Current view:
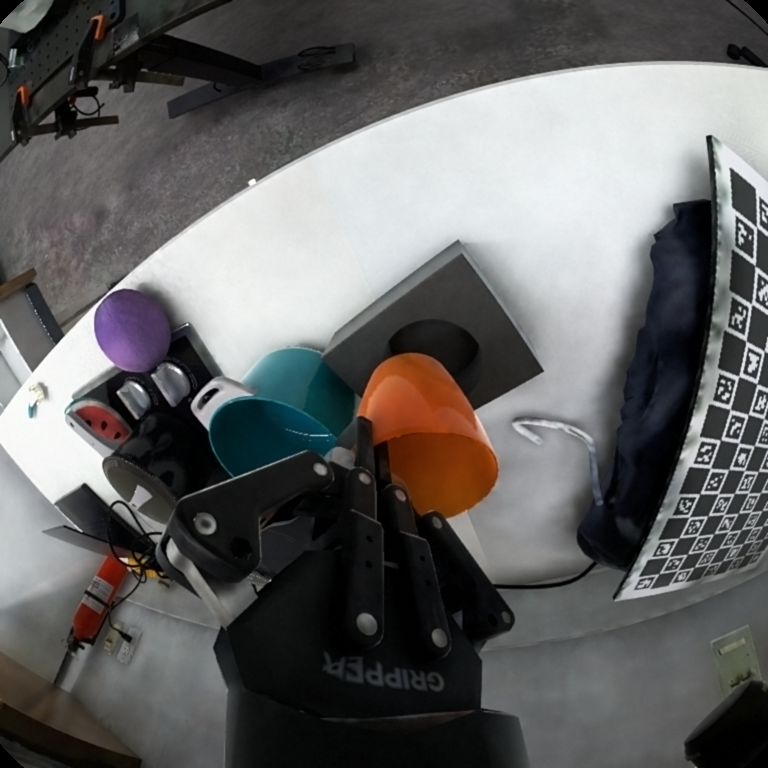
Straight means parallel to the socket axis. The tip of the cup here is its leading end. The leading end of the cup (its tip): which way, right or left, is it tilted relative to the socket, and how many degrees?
Left, 10°

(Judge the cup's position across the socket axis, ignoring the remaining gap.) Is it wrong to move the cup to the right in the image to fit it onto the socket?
No

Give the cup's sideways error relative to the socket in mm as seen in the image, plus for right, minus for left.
-13.9 mm

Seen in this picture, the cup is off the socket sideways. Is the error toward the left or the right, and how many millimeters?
Toward the left, 13.9 mm

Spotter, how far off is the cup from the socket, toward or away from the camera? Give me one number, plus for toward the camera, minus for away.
-9.3 mm

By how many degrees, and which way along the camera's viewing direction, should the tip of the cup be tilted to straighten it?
3° away from the camera
